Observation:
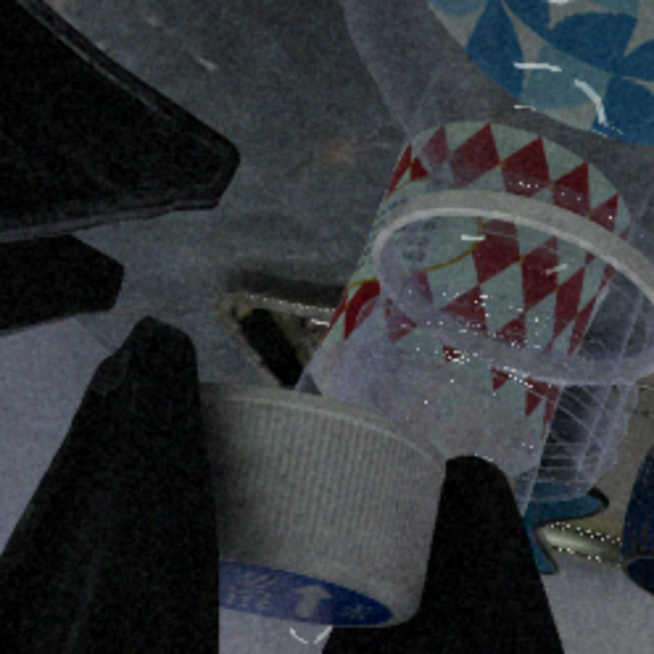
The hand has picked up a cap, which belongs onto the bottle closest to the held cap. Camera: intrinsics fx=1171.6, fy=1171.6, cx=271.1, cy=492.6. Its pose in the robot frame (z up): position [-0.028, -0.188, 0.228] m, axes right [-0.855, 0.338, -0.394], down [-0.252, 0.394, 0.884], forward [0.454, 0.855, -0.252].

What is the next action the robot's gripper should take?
Swing the cap's rear end 13 degrees left, pivoting on its leading end. Move the cap 14.6 mm right and 4.4 mm toward the camera. Then slide it straight on.
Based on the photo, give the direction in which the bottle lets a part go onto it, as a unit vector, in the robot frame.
[0.00, 0.00, -1.00]
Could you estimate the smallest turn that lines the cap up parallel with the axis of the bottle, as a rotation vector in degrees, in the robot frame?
[5, 12, 0]
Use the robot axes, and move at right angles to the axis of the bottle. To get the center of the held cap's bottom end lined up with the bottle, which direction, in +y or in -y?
+y
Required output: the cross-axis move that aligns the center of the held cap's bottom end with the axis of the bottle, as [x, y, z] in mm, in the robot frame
[-15.1, 2.0, 0.0]
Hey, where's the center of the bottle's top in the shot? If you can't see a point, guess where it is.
(458, 440)
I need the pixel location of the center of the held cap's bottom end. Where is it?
(288, 444)
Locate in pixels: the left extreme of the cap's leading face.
(133, 414)
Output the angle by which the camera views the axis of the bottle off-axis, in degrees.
70 degrees
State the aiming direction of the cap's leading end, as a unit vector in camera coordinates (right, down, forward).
[0.18, -0.95, 0.26]
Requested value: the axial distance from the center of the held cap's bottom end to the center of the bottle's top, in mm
5.4 mm
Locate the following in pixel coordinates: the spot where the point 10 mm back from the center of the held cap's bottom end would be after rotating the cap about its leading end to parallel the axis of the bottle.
(246, 537)
